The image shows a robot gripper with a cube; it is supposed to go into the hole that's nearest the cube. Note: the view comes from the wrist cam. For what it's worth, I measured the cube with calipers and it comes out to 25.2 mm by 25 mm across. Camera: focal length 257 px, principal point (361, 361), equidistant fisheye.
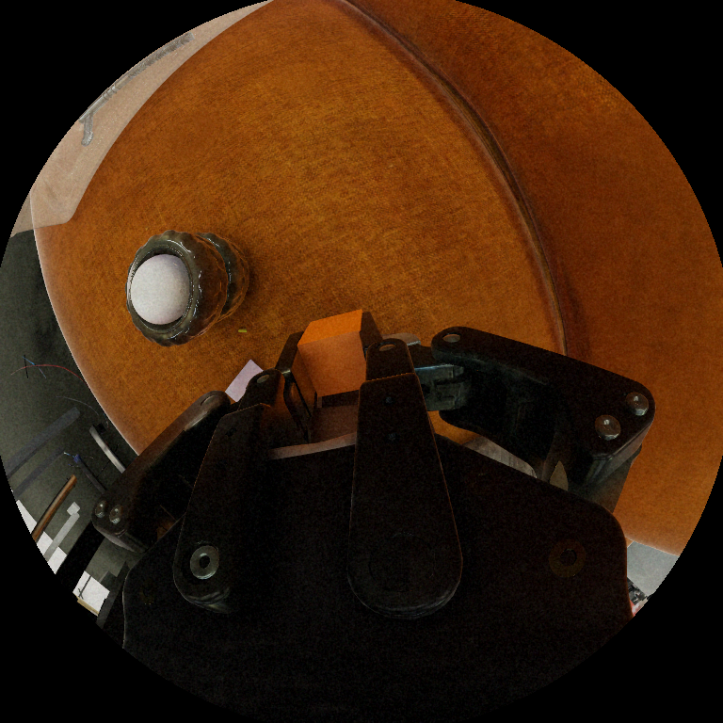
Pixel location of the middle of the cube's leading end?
(348, 375)

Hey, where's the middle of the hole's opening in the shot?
(348, 382)

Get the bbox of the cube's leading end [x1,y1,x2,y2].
[318, 356, 376, 397]

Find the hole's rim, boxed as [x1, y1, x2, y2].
[316, 361, 384, 408]

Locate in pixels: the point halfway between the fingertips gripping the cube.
(337, 342)

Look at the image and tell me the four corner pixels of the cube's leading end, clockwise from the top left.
(326, 367), (374, 356), (376, 386), (318, 397)

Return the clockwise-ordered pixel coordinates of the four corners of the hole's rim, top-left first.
(318, 366), (374, 361), (384, 402), (316, 408)

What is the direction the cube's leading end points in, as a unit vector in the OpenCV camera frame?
[0.25, 0.85, 0.47]

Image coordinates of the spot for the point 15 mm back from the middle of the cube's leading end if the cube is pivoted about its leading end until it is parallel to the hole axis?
(346, 348)

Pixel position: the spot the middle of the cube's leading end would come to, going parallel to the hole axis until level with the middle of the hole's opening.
(349, 385)

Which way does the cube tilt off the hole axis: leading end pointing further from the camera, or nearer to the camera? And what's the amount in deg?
nearer, 10°

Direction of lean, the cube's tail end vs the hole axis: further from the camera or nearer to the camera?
further

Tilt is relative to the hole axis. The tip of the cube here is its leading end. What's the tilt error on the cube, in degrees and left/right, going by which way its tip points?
12° right

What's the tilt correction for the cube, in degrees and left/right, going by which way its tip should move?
12° left

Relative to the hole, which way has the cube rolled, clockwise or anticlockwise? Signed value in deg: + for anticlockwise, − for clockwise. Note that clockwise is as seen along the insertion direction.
-6

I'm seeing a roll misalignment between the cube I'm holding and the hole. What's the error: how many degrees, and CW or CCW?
6° CW

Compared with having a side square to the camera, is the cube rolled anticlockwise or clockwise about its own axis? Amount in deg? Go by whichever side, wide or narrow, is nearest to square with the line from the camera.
clockwise, 14°
